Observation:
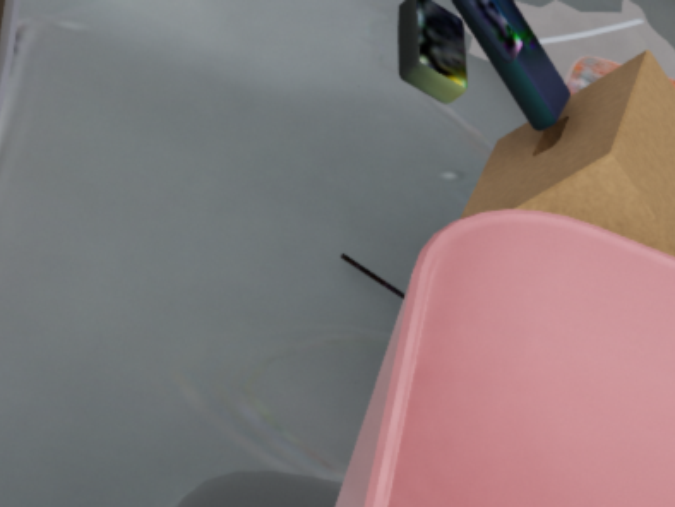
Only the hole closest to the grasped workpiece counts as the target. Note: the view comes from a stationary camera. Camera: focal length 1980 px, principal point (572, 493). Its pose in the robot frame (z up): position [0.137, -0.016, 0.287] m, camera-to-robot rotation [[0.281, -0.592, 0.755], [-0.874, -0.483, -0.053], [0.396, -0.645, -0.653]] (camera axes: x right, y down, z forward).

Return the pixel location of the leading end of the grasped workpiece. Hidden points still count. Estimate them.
(555, 116)

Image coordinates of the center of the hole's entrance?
(550, 136)

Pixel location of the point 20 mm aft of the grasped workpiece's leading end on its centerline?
(502, 31)

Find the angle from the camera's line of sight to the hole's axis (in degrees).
76.8°

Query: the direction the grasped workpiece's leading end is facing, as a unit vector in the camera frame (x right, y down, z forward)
[0.52, 0.76, 0.39]

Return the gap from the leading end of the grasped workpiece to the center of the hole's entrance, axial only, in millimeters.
3 mm

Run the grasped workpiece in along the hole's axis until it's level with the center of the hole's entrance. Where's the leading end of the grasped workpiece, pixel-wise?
(563, 128)

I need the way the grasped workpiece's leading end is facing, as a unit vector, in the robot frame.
[-0.01, -0.84, -0.54]

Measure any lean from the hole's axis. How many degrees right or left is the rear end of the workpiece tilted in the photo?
2.9° right.

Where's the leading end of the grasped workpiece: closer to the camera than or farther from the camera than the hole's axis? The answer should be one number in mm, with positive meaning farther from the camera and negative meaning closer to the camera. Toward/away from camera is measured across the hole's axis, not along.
-1

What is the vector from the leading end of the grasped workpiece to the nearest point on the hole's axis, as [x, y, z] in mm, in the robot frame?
[-0.8, 1.5, -2.7]
